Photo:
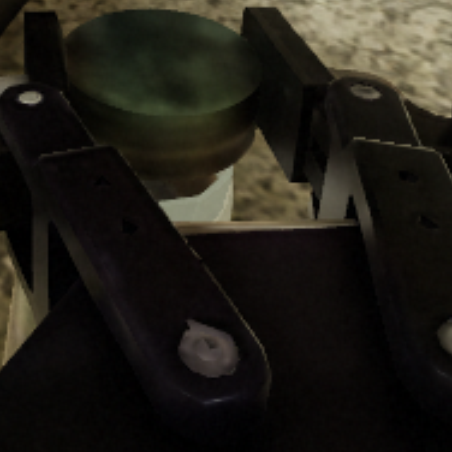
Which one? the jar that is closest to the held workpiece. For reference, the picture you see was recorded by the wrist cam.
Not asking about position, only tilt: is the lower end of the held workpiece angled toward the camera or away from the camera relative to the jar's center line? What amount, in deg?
Toward, 8°
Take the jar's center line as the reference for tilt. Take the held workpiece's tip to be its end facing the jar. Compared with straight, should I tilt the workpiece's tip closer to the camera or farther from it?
Farther from the camera.
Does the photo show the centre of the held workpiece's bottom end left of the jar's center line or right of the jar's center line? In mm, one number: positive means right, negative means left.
0.2
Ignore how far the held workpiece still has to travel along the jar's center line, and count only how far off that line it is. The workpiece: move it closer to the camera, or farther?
Closer
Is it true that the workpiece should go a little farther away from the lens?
No
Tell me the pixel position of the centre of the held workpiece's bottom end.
[153, 114]
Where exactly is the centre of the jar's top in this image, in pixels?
[148, 136]
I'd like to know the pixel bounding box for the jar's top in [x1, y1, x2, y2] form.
[63, 79, 235, 205]
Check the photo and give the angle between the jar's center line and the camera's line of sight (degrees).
46°
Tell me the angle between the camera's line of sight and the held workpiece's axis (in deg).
55°
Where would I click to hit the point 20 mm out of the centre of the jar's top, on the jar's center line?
[161, 68]
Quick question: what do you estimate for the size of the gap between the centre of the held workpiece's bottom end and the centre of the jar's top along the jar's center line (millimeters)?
4.7 mm
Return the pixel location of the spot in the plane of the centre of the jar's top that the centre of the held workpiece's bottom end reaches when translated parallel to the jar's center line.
[150, 130]
